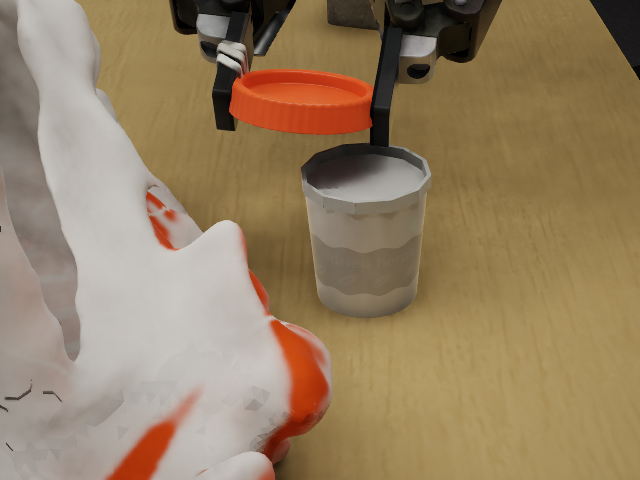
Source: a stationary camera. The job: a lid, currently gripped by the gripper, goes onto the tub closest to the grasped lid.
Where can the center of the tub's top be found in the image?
(365, 171)
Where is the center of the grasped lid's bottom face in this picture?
(302, 114)
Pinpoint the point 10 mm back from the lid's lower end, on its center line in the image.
(305, 86)
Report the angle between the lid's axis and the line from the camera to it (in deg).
75°
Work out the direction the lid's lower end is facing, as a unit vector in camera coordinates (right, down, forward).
[-0.08, 0.93, 0.35]
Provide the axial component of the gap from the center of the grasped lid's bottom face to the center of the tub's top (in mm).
17.4 mm
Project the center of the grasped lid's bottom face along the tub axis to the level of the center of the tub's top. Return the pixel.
(304, 158)
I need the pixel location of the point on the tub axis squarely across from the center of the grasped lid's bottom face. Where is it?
(364, 125)
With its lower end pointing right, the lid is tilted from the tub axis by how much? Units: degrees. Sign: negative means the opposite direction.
-6
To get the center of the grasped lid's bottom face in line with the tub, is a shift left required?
no
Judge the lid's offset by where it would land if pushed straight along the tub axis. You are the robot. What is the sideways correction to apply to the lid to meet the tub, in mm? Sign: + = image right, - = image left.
+21.1 mm
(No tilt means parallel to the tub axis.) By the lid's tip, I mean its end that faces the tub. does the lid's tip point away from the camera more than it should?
no
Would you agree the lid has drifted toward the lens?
No
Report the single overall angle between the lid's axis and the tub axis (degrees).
12°
